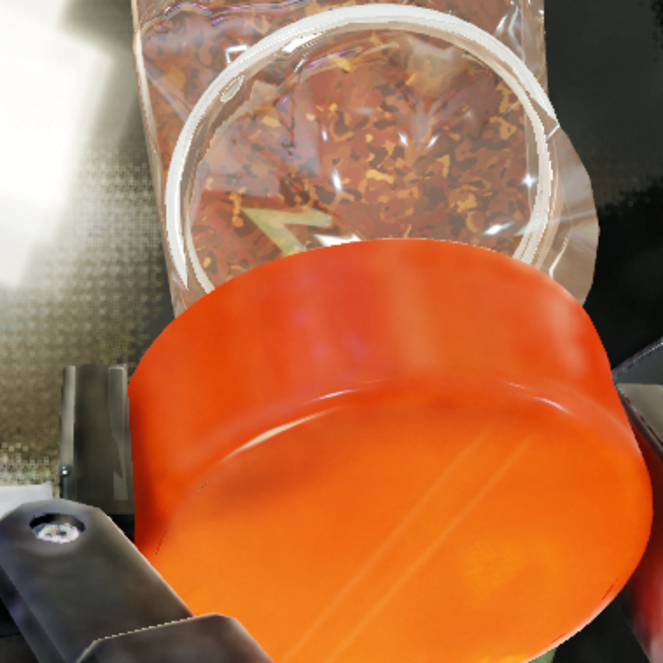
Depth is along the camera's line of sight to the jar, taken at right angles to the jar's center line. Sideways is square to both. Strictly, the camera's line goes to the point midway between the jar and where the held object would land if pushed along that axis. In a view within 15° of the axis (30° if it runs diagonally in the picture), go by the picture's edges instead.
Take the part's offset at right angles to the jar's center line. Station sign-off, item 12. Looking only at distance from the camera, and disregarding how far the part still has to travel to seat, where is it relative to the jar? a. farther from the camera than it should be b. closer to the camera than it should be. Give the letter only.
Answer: a
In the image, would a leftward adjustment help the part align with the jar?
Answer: No
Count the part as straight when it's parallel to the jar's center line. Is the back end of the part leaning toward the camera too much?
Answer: No
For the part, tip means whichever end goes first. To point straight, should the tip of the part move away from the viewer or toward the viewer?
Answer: away
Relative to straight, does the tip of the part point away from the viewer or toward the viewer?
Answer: toward
